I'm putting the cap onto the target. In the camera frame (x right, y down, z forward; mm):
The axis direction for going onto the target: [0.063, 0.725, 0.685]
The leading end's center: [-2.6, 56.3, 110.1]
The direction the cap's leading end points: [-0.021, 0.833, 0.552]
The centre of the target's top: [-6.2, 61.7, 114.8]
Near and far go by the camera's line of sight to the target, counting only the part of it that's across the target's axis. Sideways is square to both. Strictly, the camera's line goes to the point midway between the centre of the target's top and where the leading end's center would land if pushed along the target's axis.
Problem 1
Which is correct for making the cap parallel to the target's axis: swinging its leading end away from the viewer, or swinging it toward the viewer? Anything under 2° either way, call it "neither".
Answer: away
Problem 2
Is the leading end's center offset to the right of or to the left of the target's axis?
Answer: right
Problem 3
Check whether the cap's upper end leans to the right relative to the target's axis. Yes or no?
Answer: yes
